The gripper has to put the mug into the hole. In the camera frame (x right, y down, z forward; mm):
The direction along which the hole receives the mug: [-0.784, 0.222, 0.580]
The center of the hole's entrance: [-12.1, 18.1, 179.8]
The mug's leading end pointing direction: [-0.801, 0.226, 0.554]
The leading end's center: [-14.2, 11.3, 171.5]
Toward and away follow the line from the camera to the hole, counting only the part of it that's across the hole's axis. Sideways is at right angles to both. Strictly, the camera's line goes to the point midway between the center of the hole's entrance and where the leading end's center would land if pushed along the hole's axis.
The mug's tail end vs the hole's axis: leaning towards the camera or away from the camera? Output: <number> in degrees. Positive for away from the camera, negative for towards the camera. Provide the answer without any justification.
2
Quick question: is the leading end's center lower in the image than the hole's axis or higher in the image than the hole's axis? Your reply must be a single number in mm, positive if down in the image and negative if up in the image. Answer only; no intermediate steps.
-7
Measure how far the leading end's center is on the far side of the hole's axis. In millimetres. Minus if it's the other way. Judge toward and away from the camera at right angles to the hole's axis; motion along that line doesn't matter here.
-7
